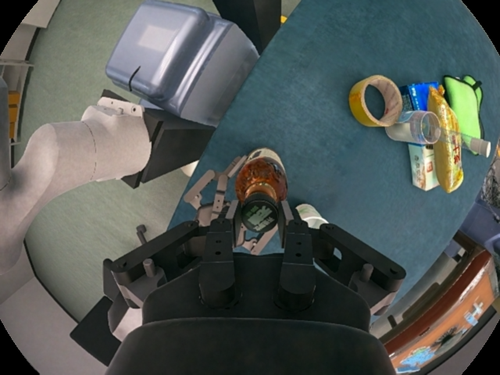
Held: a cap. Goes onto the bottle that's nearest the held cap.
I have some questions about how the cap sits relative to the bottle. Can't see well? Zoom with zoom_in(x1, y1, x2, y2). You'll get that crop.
zoom_in(220, 160, 320, 260)
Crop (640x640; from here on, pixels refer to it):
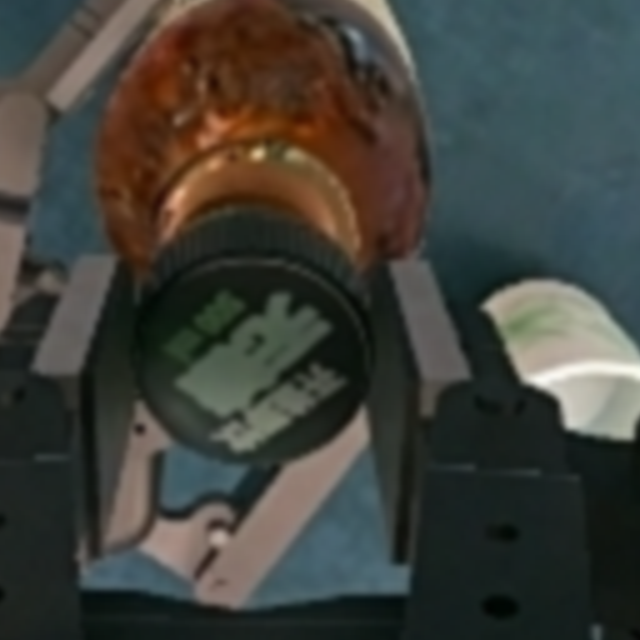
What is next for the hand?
Tilt the cap's rear end 4° left, pivoting on its leading end. Shift the cap 2 mm left. Then guide it straight on.
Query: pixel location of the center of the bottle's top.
(247, 274)
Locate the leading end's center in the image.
(251, 313)
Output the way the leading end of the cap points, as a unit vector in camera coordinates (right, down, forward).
[0.06, -0.29, 0.95]
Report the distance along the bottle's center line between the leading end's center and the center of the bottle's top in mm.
14 mm
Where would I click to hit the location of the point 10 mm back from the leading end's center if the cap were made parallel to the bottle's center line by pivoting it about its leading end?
(245, 343)
